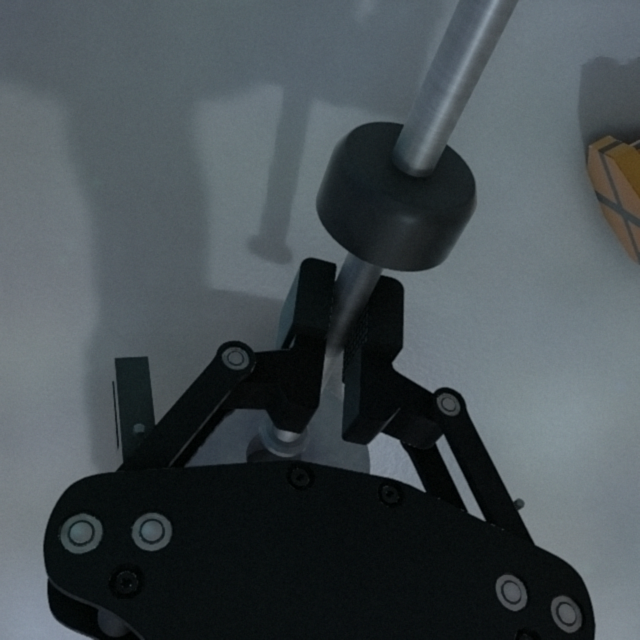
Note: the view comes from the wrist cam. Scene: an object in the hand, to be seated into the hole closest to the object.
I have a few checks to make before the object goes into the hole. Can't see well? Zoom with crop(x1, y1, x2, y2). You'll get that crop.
crop(210, 390, 320, 500)
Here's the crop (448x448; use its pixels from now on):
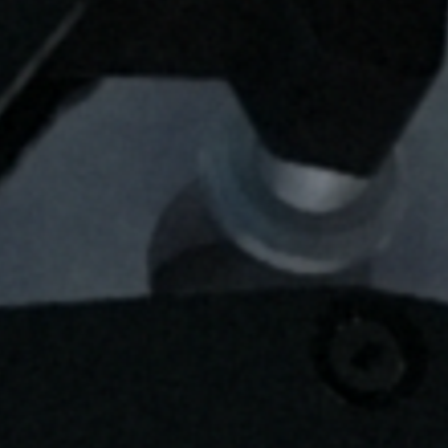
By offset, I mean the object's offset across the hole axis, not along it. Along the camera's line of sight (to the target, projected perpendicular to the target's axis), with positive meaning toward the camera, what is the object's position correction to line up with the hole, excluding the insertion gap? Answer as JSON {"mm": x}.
{"mm": 0.8}
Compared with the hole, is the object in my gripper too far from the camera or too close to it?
It's too far from the camera.
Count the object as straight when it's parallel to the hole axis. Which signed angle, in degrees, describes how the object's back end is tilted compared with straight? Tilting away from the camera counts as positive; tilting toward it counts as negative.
+9°
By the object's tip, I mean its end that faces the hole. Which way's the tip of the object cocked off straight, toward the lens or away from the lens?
Toward
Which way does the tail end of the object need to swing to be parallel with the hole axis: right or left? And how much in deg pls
Left, 2 deg
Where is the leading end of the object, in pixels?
(297, 189)
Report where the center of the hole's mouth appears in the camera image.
(260, 268)
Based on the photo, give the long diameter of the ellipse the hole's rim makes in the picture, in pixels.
228 px
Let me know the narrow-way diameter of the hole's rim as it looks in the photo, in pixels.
211 px
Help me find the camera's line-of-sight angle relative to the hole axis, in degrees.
24 deg
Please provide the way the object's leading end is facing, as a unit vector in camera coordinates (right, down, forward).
[-0.28, 0.64, 0.71]
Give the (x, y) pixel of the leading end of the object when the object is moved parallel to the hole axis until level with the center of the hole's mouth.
(268, 260)
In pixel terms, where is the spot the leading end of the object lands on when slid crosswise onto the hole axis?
(288, 197)
